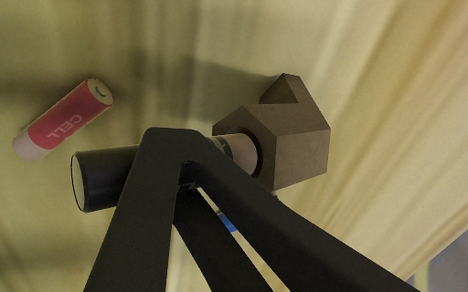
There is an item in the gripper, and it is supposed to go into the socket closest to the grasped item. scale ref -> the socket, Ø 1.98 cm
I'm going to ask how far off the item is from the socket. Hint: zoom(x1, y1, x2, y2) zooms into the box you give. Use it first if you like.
zoom(80, 52, 320, 292)
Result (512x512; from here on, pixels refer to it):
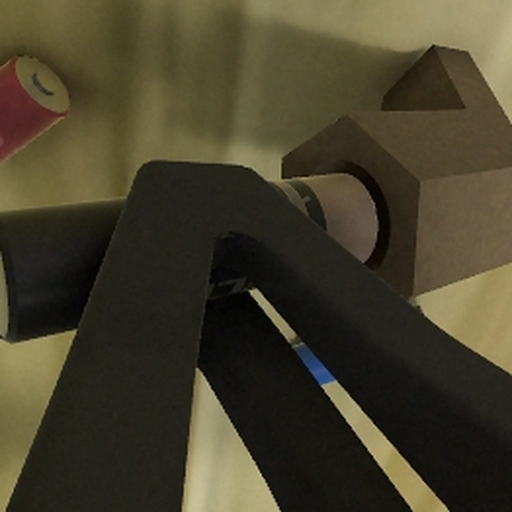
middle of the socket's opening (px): (342, 221)
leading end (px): (354, 218)
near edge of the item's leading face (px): (384, 212)
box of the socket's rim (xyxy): [299, 159, 390, 282]
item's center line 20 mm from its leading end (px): (241, 237)
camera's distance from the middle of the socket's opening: 10.4 cm
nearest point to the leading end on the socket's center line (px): (336, 222)
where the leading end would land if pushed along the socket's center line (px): (359, 217)
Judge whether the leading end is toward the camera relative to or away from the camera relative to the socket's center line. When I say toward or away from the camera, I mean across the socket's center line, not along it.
toward
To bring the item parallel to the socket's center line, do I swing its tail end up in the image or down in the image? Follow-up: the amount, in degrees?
1° down
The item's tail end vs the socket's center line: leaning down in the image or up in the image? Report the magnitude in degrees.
1° up
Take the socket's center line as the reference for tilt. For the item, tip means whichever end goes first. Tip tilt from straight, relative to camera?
7° toward the camera.
